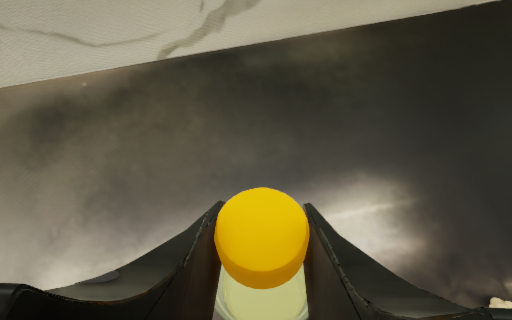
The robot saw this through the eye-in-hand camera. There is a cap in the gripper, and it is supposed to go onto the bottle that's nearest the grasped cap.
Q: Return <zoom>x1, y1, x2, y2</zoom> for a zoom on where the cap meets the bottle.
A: <zoom>170, 80, 410, 320</zoom>
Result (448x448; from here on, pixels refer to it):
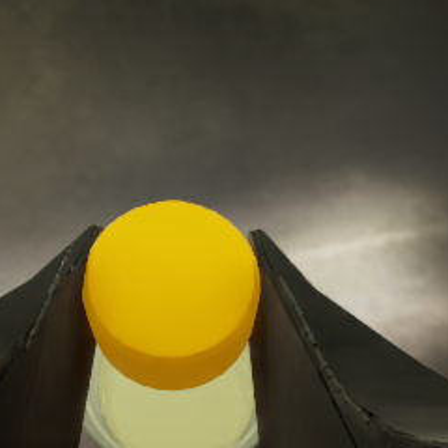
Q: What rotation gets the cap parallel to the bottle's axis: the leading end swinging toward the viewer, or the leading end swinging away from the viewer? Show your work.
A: If it were straight, the cap would be seen about 15° from end-on
It's seen about 22° from end-on
Its top leans 22 - 15 = 7° away from the viewer, so its leading end points toward the viewer
So: Away
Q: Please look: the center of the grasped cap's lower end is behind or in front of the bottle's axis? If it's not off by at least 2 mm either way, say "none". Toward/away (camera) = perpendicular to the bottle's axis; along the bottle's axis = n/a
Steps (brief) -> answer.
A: Leading end at (171, 307), bottle at (173, 252)
Gap along the axis ≈ 14.3 mm
Pushed straight on, it lands at (172, 324)
Its miss has a component of 71.9 px toward the viewer
Scale that way ≈ 4.33 px/mm
Offset = 71.9 / 4.33 = 16.6 mm
So: In front
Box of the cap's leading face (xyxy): [90, 234, 253, 391]
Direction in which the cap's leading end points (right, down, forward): [0.03, 0.58, 0.82]
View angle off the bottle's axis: 20°
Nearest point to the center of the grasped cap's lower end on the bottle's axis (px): (172, 229)
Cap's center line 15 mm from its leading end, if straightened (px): (171, 285)
